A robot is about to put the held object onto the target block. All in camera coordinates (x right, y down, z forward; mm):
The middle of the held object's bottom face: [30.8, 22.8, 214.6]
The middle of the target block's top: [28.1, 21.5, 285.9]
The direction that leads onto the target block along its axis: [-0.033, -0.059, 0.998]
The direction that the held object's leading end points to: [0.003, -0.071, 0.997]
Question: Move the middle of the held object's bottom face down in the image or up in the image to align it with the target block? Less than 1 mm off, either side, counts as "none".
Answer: Down
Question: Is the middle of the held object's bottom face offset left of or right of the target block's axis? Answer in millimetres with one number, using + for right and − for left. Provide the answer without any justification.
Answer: 0.3
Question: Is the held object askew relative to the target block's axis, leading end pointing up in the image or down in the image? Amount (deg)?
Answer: Up, 1°
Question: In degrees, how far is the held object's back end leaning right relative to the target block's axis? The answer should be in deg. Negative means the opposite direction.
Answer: -2
